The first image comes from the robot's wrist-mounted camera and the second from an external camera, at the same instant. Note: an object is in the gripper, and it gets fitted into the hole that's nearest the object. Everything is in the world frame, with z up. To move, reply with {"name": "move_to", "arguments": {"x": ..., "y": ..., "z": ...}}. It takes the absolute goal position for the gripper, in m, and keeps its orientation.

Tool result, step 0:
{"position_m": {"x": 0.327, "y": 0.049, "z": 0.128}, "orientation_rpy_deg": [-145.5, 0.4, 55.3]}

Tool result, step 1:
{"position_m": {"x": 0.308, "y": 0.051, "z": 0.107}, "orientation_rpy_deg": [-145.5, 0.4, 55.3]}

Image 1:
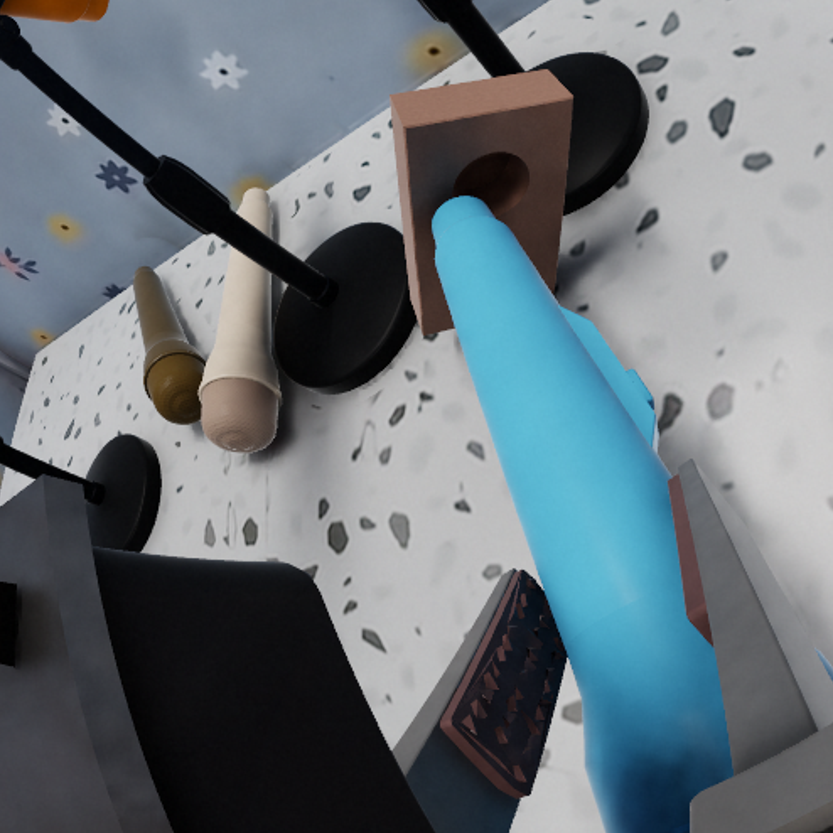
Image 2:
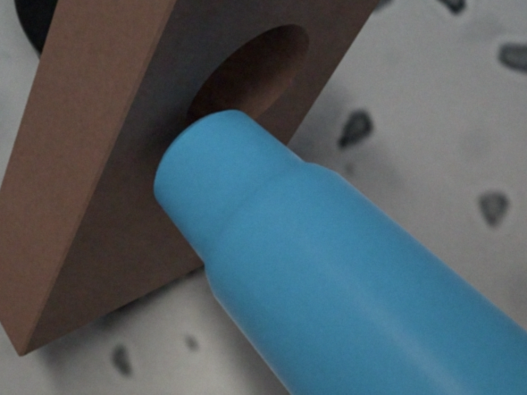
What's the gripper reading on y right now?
0.051
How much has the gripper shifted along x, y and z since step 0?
{"x": -0.019, "y": 0.002, "z": -0.021}
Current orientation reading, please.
[-145.5, 0.4, 55.3]
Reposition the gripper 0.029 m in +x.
{"name": "move_to", "arguments": {"x": 0.337, "y": 0.051, "z": 0.107}}
